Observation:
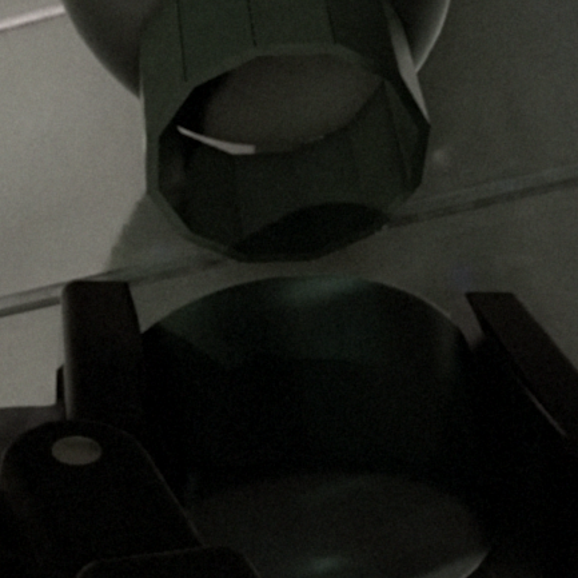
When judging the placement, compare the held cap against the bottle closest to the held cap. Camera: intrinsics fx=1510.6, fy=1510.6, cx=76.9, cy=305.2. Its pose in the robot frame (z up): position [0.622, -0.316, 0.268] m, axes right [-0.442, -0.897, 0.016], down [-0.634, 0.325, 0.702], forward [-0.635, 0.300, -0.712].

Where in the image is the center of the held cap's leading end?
[291, 367]

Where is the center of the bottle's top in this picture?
[285, 160]

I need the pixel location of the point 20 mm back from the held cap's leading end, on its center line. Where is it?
[311, 528]

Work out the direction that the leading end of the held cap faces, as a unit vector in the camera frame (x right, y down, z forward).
[-0.02, -0.78, 0.62]

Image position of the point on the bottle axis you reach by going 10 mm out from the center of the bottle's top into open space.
[296, 217]

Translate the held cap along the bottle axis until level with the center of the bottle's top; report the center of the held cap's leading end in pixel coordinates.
[268, 225]

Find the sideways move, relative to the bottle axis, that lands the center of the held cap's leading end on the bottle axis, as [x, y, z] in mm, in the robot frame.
[8.6, -5.5, 0.0]

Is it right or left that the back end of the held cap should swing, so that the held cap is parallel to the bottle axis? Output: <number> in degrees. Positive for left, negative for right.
-2

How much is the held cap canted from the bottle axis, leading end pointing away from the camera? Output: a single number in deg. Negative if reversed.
-7

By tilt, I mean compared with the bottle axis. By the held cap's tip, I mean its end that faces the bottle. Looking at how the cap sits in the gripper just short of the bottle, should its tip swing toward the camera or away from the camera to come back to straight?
Its tip should swing 7° away from the camera.

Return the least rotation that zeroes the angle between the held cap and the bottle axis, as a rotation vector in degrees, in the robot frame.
[3, 6, 0]

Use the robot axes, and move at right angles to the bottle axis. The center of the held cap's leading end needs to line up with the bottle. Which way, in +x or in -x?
+x

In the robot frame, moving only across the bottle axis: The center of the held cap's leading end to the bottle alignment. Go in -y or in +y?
-y

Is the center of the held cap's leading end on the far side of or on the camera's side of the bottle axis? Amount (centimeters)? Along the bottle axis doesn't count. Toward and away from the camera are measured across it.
far side, 1.0 cm

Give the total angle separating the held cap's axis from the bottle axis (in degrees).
7 deg
